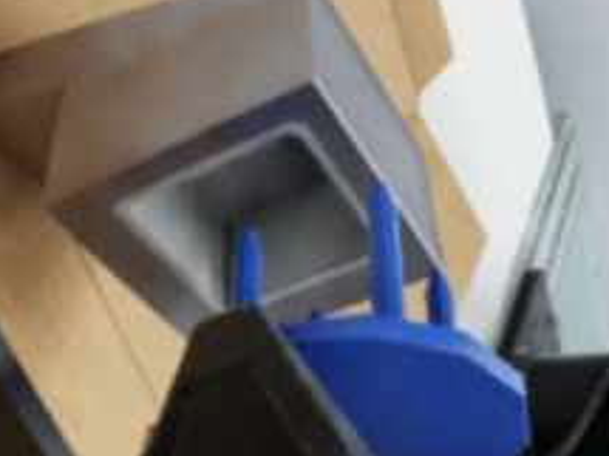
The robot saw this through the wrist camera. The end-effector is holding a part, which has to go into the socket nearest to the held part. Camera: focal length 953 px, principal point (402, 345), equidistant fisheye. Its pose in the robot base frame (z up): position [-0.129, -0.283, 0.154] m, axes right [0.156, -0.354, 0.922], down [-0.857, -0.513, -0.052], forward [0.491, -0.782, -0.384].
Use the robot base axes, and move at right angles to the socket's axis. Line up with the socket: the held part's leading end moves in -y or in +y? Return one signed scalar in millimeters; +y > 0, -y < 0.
+7.7
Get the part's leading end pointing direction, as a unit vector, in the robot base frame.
[0.97, -0.02, -0.24]
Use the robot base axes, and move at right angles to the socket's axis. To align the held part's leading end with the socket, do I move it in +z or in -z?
-z
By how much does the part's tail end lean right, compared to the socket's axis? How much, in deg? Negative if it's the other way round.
-3
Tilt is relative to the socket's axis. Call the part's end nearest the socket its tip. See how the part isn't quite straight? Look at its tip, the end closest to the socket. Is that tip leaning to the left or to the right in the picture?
Right
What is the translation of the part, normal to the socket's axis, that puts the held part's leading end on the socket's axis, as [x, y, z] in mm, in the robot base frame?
[-3.7, 7.7, -12.4]
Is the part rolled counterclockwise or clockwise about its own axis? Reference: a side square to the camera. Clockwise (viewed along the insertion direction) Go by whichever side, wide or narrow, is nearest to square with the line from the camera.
counterclockwise
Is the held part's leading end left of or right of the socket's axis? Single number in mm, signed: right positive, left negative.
+14.9
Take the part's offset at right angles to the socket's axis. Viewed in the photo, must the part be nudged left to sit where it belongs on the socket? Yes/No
Yes
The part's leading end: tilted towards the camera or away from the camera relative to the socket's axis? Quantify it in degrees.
0°
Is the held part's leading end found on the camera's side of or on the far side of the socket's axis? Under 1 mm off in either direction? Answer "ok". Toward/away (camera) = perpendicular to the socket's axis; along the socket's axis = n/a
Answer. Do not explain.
far side
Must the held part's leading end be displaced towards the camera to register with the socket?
yes
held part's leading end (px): (345, 253)
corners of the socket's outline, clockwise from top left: (123, 208), (295, 129), (384, 250), (226, 311)
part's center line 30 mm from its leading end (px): (350, 400)
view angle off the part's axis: 48°
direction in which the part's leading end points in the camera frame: [-0.06, -0.81, 0.59]
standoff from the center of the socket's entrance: 5.0 mm
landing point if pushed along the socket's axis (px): (343, 231)
